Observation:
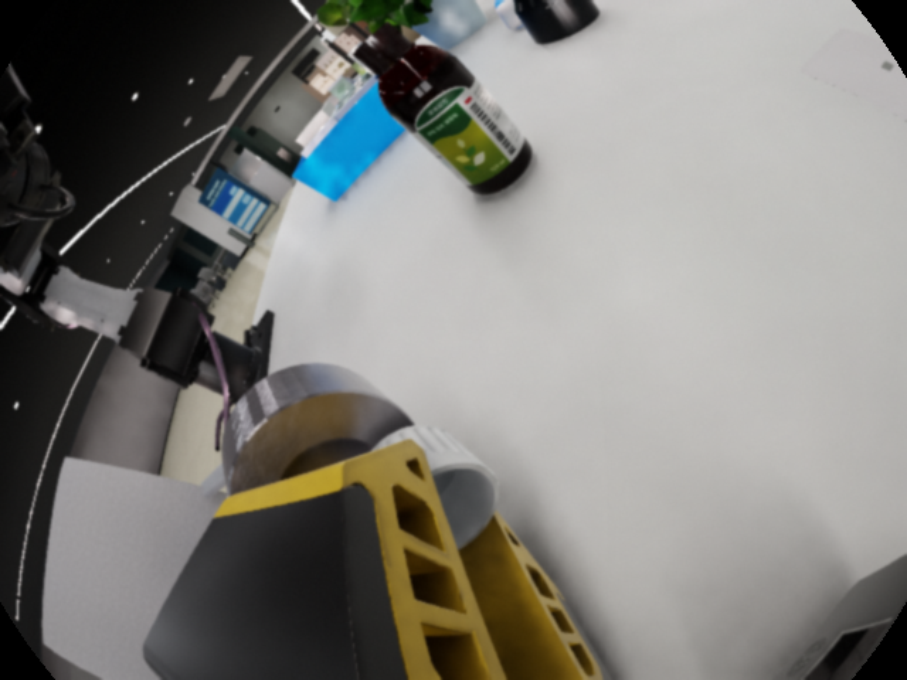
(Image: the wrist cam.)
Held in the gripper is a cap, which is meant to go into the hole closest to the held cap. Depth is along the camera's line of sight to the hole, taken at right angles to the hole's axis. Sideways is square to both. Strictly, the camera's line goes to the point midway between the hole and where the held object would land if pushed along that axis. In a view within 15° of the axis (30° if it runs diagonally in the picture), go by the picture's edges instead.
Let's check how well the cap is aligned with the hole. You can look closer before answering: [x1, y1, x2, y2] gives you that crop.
[160, 300, 520, 660]
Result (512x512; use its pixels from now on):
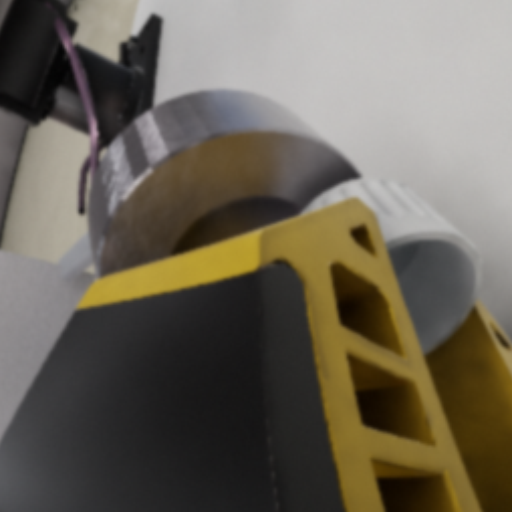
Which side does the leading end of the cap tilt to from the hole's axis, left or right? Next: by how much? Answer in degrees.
7.3° right
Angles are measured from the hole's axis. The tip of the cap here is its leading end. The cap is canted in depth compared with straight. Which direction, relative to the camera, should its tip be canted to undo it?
Toward the camera
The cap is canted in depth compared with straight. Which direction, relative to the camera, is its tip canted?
Away from the camera
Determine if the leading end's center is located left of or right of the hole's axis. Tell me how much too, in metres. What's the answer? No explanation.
0.0192 m right
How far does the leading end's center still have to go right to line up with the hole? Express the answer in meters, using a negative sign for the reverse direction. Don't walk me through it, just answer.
-0.0192
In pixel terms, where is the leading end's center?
[357, 241]
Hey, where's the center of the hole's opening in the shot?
[248, 268]
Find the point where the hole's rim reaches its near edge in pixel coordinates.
[201, 215]
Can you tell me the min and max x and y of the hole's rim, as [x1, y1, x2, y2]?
[166, 195, 322, 331]
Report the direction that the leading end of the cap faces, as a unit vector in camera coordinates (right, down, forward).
[-0.47, -0.25, 0.85]
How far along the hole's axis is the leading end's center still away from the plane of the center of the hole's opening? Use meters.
0.0041 m
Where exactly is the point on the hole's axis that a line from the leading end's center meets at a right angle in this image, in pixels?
[256, 281]
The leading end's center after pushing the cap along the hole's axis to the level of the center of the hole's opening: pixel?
[346, 231]
